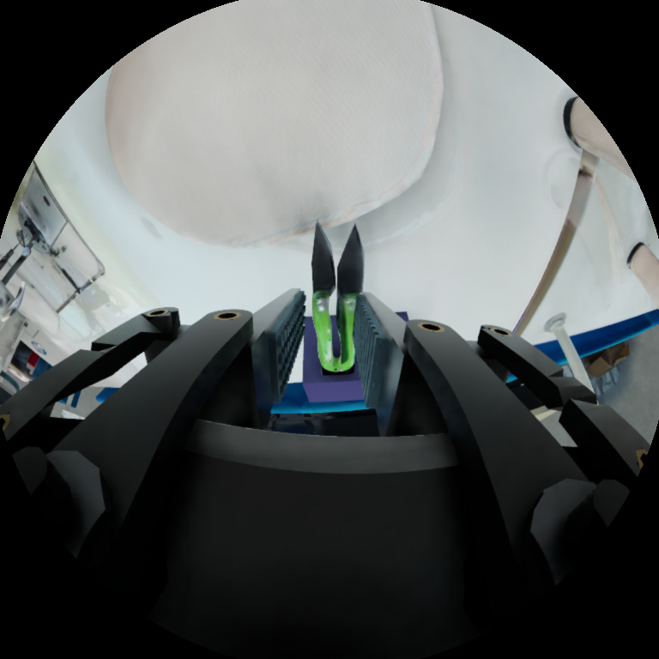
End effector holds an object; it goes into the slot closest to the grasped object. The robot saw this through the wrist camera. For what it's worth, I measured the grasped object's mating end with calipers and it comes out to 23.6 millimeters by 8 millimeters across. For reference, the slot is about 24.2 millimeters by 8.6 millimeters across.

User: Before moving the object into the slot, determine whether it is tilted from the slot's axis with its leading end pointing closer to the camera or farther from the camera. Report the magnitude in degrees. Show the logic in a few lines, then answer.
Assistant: If it were straight, the object would be seen about 27° from end-on
It's seen about 30° from end-on
Its back end leans 30 - 27 = 3° farther from the camera, so its leading end points closer to the camera
So: 3° closer
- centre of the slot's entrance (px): (337, 369)
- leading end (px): (337, 367)
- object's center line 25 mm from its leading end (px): (336, 347)
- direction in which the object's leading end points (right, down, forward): [0.05, 0.63, 0.78]
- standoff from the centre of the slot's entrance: 3.4 mm
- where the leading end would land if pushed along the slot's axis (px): (337, 369)
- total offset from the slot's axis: 0.1 mm
